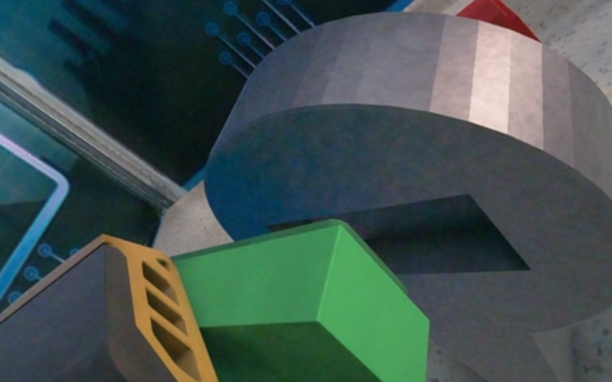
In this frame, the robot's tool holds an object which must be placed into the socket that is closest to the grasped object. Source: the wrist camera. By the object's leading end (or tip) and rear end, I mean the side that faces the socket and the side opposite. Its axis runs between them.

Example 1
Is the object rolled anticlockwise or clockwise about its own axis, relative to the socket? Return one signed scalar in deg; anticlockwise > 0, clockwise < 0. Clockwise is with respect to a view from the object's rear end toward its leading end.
0

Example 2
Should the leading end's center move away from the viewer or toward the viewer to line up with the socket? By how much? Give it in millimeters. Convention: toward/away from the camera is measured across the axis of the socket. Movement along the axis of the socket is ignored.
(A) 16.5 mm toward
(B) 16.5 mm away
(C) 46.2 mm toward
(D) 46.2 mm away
B

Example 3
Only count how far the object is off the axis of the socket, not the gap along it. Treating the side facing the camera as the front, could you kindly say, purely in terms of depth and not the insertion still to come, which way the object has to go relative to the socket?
Toward the back

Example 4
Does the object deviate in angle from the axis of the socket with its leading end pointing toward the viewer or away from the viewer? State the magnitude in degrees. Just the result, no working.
Away, 6 degrees

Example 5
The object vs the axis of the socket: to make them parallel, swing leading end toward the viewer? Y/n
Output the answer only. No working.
Yes

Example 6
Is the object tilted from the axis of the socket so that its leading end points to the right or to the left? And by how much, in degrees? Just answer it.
Left, 1 degree

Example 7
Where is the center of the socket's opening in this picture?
(380, 245)

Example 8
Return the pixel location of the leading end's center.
(271, 272)

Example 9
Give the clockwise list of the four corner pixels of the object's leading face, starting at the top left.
(164, 256), (341, 214), (413, 293), (226, 309)

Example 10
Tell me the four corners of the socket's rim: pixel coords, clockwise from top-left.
(264, 225), (469, 193), (532, 270), (324, 277)

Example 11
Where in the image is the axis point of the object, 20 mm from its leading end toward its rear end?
(245, 350)

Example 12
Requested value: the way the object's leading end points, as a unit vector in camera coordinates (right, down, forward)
[0.37, -0.67, 0.64]

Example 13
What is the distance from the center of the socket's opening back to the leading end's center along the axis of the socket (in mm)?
25.6 mm

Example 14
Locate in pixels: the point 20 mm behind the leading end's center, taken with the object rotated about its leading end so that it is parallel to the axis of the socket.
(243, 353)

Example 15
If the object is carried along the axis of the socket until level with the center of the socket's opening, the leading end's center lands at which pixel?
(300, 189)
